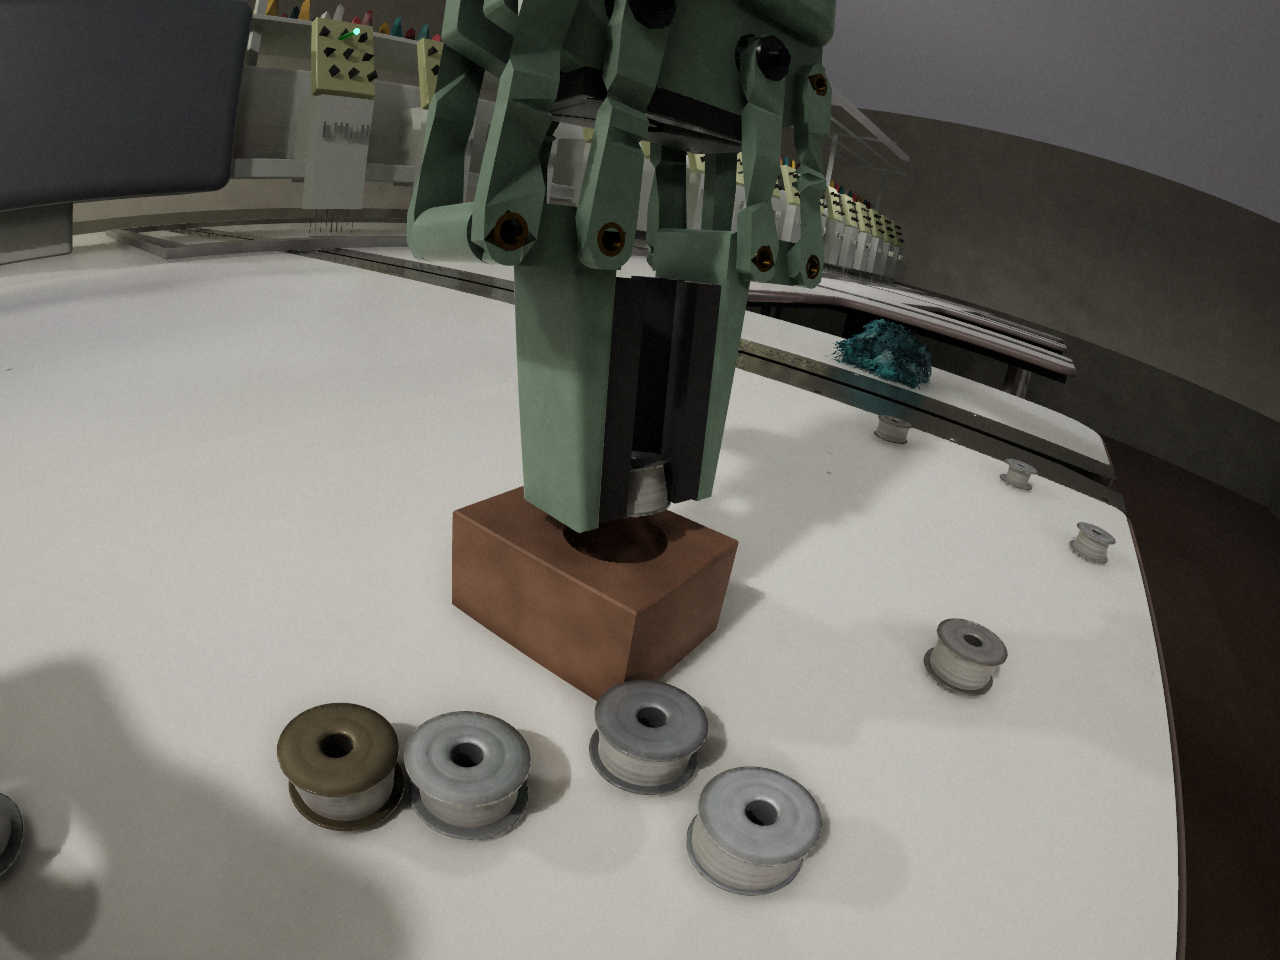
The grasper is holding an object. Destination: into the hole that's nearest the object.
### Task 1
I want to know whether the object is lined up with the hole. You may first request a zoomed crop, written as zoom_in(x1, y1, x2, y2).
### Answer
zoom_in(520, 430, 700, 610)
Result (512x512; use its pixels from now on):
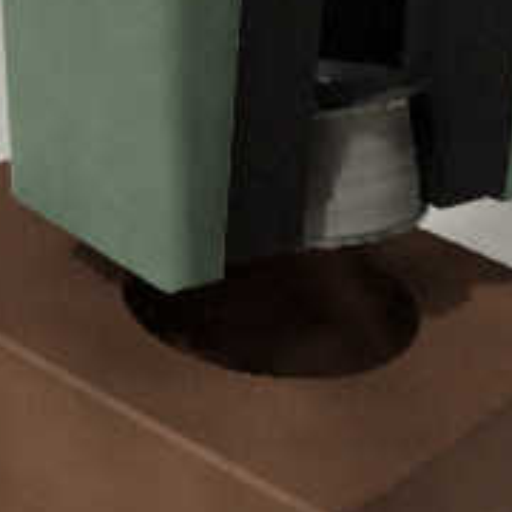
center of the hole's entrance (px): (271, 299)
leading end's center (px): (293, 222)
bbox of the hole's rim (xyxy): [121, 229, 419, 378]
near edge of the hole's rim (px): (259, 375)
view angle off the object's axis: 75°
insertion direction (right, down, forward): [-0.15, 0.91, 0.39]
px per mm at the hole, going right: 12.2
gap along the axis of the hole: 6.3 mm
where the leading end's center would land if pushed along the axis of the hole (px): (283, 290)
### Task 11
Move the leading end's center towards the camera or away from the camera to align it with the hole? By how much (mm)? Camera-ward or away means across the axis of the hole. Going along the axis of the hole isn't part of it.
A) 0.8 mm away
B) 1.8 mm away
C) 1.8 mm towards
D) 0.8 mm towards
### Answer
C
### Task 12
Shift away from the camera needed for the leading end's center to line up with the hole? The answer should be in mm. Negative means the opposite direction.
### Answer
-1.8
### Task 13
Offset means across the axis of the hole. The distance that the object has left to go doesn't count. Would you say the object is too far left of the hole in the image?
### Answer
No
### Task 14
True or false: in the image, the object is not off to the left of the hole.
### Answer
True
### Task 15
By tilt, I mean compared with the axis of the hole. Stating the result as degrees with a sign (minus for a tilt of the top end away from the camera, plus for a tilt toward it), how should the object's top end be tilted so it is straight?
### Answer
+11°
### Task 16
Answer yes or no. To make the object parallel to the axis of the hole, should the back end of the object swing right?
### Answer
yes
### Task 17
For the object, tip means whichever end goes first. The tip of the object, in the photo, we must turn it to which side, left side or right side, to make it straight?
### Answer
left
